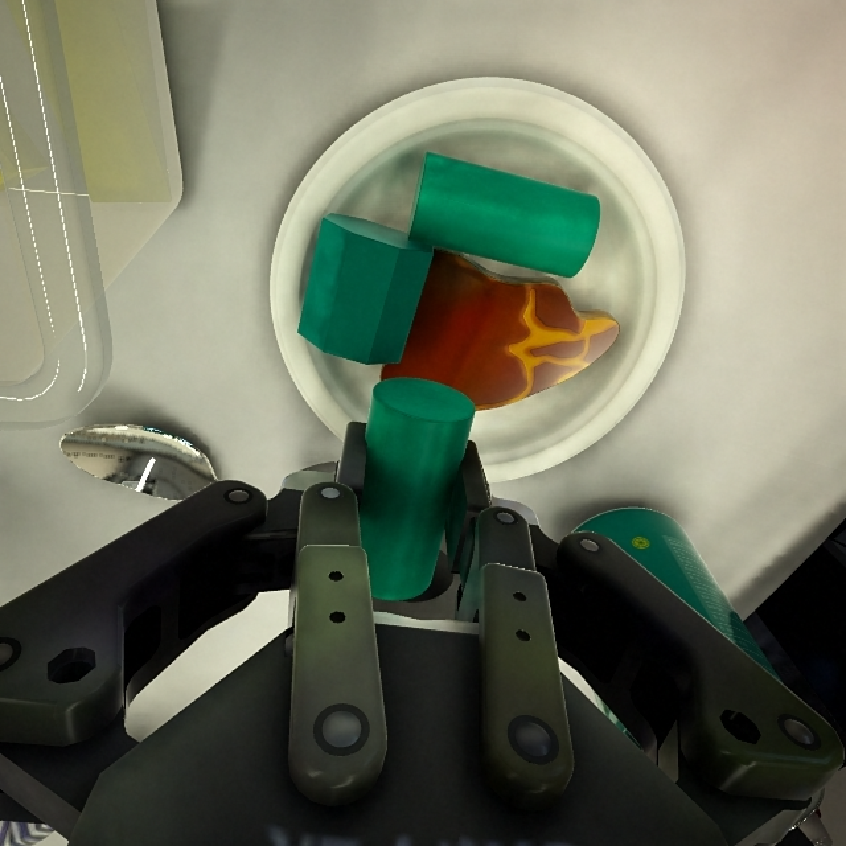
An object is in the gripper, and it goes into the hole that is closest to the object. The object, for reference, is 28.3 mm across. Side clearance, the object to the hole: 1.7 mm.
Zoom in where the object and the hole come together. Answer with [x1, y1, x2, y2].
[90, 290, 570, 770]
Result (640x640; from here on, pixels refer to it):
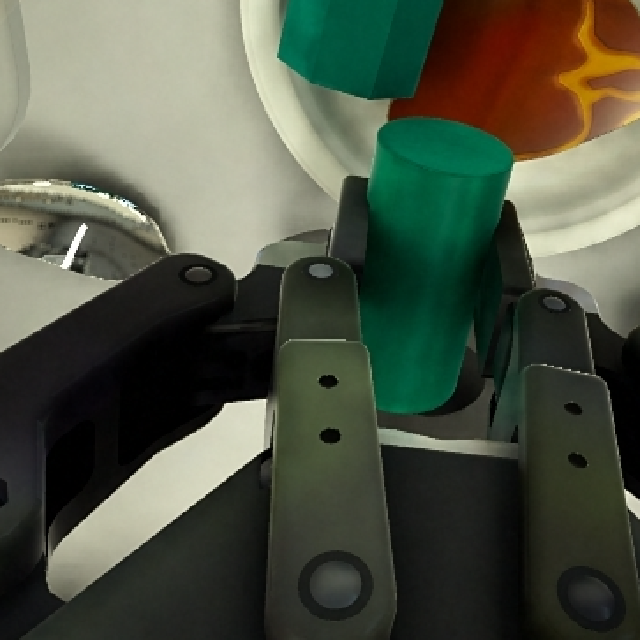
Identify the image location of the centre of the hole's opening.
[427, 371]
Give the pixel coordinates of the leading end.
[397, 371]
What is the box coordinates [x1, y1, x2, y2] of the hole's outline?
[367, 332, 485, 416]
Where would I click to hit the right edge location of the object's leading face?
[456, 381]
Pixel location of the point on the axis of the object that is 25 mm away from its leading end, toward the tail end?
[416, 284]
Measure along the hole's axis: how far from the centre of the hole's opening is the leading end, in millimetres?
16.0 mm
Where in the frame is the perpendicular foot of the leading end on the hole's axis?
[431, 324]
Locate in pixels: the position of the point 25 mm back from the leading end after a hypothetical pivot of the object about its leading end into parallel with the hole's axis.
[404, 286]
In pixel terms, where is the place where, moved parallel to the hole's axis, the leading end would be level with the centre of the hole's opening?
[393, 420]
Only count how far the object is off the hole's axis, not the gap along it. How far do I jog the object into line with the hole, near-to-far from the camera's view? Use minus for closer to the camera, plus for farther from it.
+18.1 mm
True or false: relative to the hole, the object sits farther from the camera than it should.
False
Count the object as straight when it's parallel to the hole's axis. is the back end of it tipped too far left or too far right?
right
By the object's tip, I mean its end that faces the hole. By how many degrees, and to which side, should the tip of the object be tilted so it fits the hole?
6° to the right
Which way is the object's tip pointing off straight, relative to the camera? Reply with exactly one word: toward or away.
toward
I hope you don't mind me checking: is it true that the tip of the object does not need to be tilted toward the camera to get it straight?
Yes
